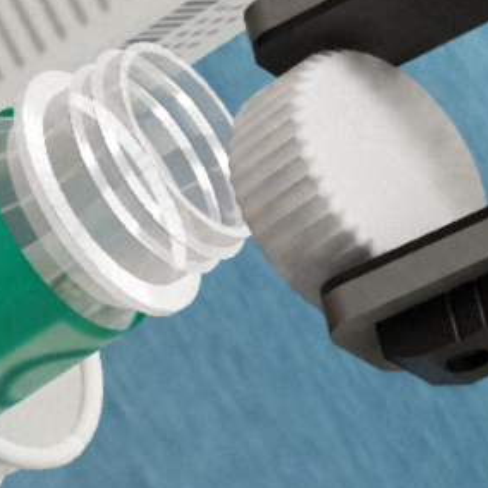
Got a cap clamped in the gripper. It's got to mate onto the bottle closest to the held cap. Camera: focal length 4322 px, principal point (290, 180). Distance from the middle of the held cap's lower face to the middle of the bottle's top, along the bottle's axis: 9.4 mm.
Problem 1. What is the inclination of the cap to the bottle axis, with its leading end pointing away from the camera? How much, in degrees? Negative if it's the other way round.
11
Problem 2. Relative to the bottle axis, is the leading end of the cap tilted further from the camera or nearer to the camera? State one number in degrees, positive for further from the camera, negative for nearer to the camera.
11
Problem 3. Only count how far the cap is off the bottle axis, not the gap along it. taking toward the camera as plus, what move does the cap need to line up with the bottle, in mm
+3.6 mm
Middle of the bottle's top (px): (192, 139)
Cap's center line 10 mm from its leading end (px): (377, 175)
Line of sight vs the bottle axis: 66°
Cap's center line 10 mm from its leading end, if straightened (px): (384, 174)
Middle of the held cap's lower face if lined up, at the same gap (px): (246, 104)
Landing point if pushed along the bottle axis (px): (272, 244)
